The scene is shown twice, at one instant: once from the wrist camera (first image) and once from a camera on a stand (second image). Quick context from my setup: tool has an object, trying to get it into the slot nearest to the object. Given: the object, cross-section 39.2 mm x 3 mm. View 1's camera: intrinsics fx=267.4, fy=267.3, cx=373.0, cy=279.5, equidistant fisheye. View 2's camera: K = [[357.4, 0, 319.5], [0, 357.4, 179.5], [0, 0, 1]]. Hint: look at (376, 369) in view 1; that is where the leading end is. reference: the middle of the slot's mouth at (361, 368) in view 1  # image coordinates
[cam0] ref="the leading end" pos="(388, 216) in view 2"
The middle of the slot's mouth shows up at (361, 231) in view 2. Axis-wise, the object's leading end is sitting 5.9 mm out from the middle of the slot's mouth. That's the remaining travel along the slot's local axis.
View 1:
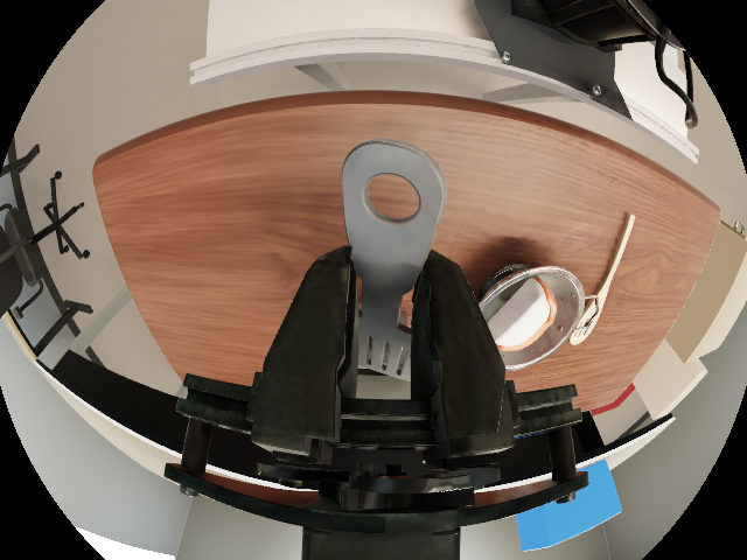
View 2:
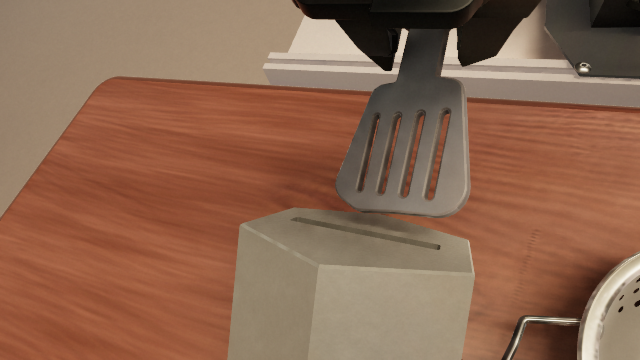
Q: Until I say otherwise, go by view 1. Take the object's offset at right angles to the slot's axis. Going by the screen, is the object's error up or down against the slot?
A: The error is down on the screen.
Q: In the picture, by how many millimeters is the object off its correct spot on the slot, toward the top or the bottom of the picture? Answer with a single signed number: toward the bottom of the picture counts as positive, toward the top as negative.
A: +0.9 mm
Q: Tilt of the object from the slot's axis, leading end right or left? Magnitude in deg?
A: left, 2°
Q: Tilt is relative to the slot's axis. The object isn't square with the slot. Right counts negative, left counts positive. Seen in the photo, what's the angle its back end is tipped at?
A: -2°
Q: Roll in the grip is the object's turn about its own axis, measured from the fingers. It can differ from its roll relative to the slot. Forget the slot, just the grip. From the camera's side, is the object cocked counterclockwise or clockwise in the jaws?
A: clockwise
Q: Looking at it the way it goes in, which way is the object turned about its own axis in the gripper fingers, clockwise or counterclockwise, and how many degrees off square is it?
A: 20° clockwise
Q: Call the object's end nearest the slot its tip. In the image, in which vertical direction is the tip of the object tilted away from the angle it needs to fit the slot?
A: Down
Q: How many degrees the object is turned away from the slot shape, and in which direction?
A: 20° clockwise
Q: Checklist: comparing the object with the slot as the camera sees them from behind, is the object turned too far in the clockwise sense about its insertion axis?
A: Yes
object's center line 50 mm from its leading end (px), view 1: (382, 302)
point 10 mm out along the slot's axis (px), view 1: (360, 366)
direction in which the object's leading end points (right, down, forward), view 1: [-0.03, 0.69, 0.72]
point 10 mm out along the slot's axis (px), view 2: (365, 196)
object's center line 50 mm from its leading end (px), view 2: (424, 52)
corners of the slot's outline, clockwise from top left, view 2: (288, 220), (297, 216), (440, 244), (439, 250)
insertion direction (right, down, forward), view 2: [-0.11, 0.99, 0.10]
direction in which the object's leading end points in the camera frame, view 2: [-0.25, 0.95, -0.20]
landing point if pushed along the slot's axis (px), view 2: (386, 237)
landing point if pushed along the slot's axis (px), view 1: (376, 370)
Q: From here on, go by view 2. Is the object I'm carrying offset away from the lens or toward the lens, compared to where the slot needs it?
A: It's offset toward the lens.
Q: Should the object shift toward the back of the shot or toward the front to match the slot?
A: Toward the back
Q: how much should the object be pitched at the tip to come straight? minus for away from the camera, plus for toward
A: -18°
